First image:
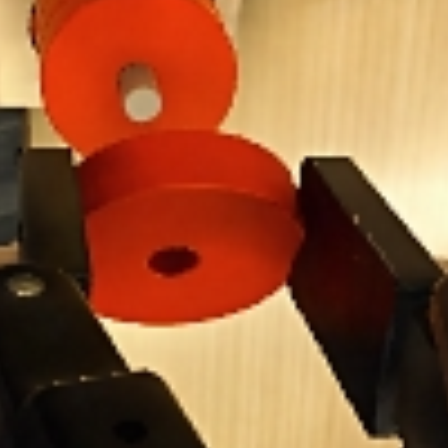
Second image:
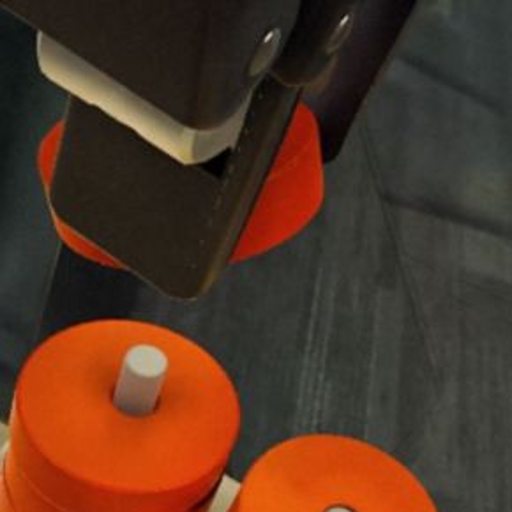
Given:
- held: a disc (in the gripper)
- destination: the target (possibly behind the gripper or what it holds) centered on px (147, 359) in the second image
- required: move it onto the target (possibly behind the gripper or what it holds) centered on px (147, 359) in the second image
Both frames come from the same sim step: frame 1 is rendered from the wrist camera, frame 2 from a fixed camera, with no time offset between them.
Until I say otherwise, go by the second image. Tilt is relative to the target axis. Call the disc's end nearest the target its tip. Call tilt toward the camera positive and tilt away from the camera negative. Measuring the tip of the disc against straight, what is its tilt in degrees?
+8.0°
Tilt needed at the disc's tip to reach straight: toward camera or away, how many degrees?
Away, 8.0°
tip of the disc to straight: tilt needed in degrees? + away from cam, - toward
+8.0°
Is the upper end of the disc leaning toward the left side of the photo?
Yes
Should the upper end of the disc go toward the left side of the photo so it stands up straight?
No
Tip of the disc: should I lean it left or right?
Left.
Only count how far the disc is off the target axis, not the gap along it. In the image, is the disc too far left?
Yes
